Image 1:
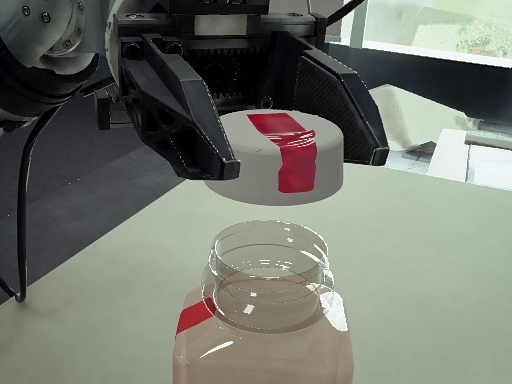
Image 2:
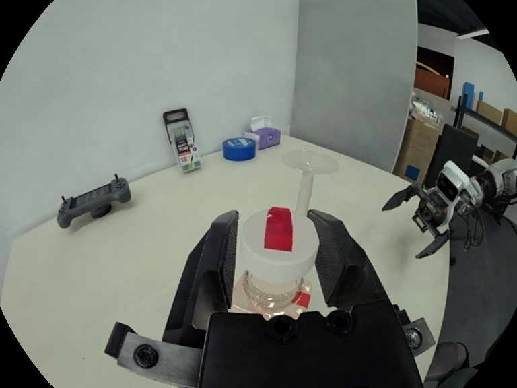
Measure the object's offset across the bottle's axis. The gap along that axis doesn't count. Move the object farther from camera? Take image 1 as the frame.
No
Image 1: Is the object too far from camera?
Yes
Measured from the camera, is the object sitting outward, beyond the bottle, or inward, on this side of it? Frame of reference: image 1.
Outward
